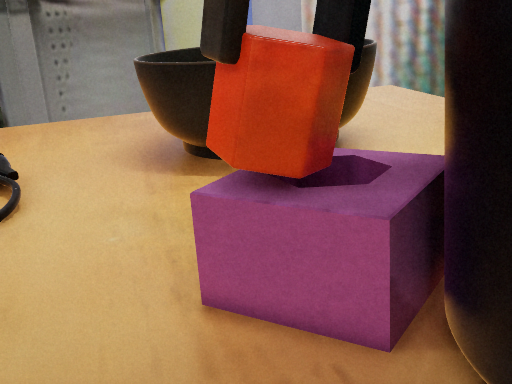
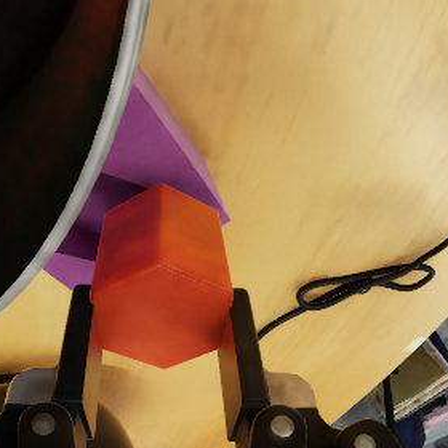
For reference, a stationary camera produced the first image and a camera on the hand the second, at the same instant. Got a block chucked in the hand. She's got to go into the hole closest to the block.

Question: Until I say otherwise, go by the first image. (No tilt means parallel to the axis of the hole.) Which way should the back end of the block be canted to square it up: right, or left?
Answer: It should be canted left.
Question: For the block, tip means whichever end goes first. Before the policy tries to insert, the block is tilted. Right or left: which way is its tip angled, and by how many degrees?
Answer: Left, 13 degrees
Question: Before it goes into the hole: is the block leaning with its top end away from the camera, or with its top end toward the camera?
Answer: toward
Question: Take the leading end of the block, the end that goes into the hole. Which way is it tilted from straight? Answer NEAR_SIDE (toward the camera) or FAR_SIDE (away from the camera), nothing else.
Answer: FAR_SIDE
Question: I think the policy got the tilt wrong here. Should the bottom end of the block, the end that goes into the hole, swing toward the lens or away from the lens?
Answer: toward
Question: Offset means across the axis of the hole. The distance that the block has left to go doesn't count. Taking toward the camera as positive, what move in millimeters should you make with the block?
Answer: -7.2 mm
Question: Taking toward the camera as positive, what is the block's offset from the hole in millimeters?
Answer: 7.2 mm
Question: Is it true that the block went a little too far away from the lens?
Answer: No
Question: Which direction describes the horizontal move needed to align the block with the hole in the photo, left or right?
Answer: Right
